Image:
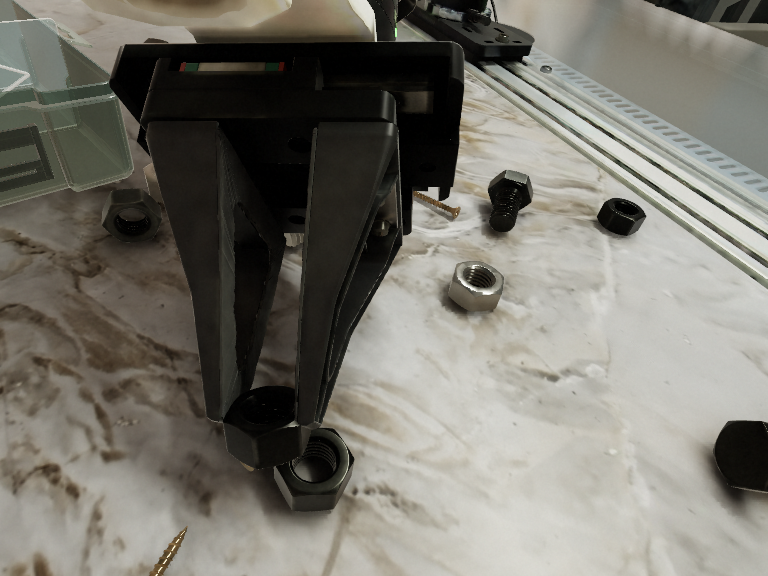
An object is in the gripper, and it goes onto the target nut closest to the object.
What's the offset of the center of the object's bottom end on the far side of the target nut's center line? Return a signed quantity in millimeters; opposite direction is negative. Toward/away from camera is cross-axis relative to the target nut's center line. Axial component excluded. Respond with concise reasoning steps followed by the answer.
Bottom at (271, 441), target nut at (315, 458)
Gap along the axis ≈ 6.6 mm
Pushed straight on, it lands at (272, 452)
Its miss has a component of 8.2 px away from the camera
Scale that way ≈ 3.25 px/mm
Offset = 8.2 / 3.25 = 2.5 mm
So: 2.5
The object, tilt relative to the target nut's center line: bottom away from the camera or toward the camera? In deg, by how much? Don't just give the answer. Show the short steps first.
If it were straight, the object would be seen about 29° from end-on
It's seen about 51° from end-on
Its top leans 51 - 29 = 22° away from the camera, so its bottom points toward the camera
So: toward, 22 degrees
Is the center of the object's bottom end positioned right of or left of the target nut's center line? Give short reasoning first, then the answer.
Bottom at (271, 441), target nut at (315, 458)
Gap along the axis ≈ 6.6 mm
Pushed straight on, it lands at (272, 452)
Its miss has a component of 43.1 px left
Scale that way ≈ 3.51 px/mm
Offset = 43.1 / 3.51 = 12.3 mm
So: left
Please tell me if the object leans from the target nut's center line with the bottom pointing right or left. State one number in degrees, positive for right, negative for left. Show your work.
Bottom at (271, 441)
10 mm back along its center line: (268, 412)
If it were straight, that would be at (270, 422)
The difference has a component of 2.8 px left
At about 3.81 px/mm, that's 2.8 / 3.81 = 0.7 mm
Its top leans asin(0.7 / 10) = 4° that way, so its bottom points right
So: 4
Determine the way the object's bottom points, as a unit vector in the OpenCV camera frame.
[0.00, 0.93, 0.38]
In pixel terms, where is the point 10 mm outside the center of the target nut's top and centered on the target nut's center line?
(316, 441)
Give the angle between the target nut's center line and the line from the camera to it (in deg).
27 degrees
